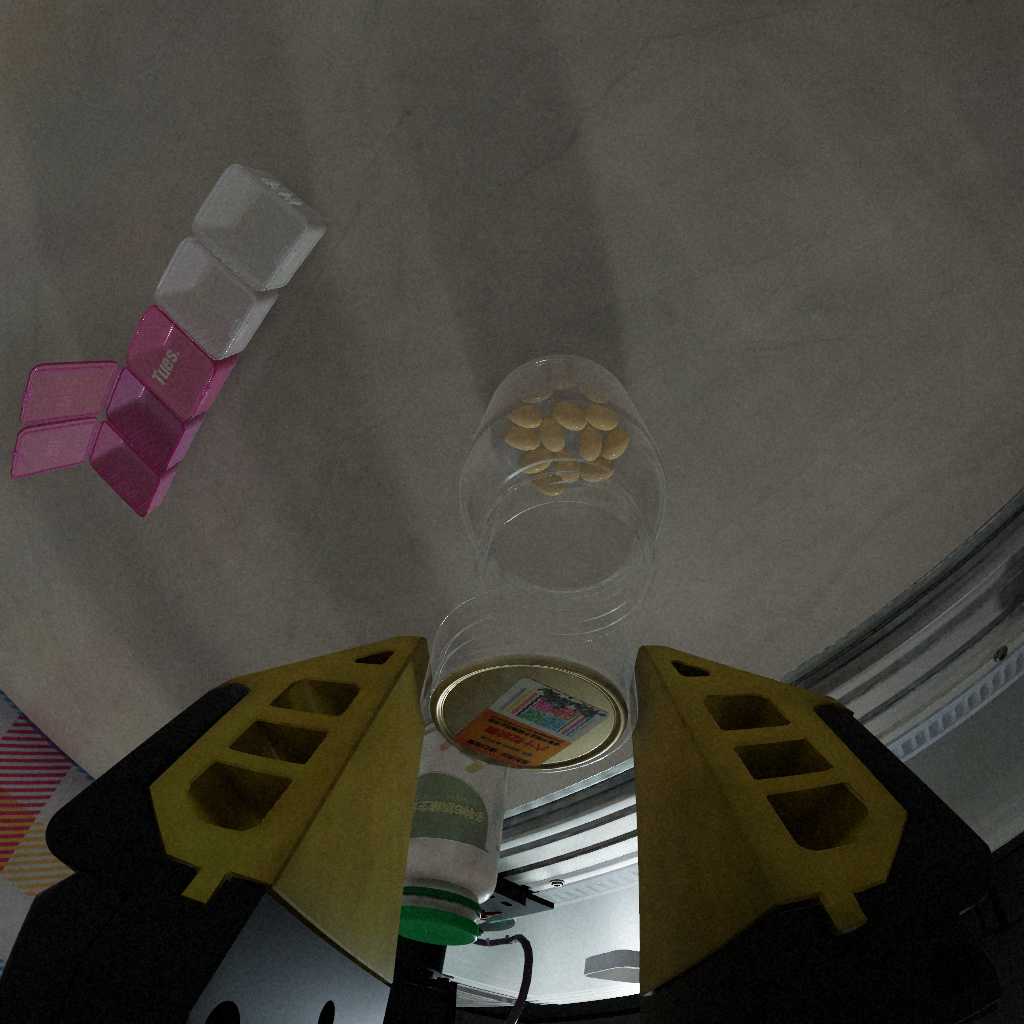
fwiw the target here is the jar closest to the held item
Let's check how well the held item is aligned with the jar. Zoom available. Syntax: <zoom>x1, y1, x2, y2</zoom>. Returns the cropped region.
<zoom>320, 400, 720, 800</zoom>
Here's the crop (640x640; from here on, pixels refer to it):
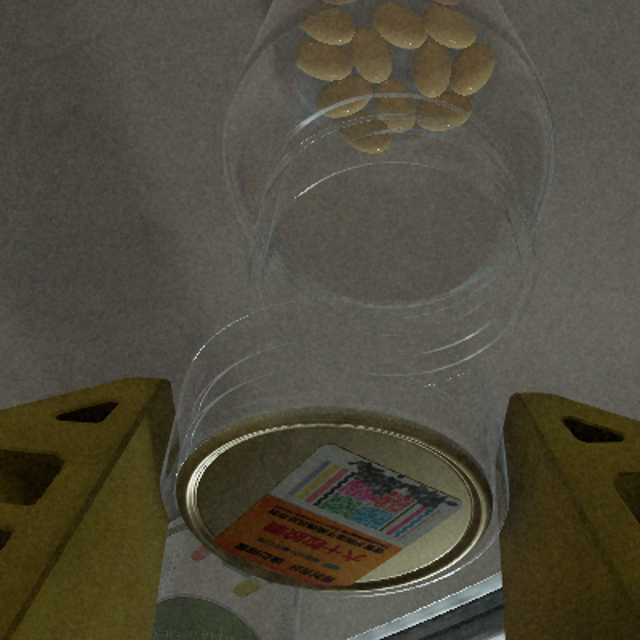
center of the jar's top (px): [392, 281]
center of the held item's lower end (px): [340, 416]
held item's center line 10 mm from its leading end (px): [335, 481]
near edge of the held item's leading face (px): [340, 296]
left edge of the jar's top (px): [245, 277]
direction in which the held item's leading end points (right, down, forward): [0.08, -0.53, 0.84]
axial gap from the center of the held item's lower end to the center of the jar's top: 3.7 mm
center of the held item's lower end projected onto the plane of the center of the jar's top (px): [341, 396]
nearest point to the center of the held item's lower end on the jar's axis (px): [392, 300]
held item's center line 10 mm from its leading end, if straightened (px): [335, 476]
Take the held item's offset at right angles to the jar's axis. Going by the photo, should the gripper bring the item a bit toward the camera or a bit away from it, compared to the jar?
A bit toward the camera, 17.6 mm.
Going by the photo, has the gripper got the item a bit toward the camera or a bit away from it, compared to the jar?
A bit away from the camera, 17.6 mm.
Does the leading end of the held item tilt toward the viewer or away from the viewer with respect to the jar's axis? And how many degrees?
5° toward
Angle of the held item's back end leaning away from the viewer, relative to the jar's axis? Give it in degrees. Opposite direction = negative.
5
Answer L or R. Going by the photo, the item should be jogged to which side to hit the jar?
R
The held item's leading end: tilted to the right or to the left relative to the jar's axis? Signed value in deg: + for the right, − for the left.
0
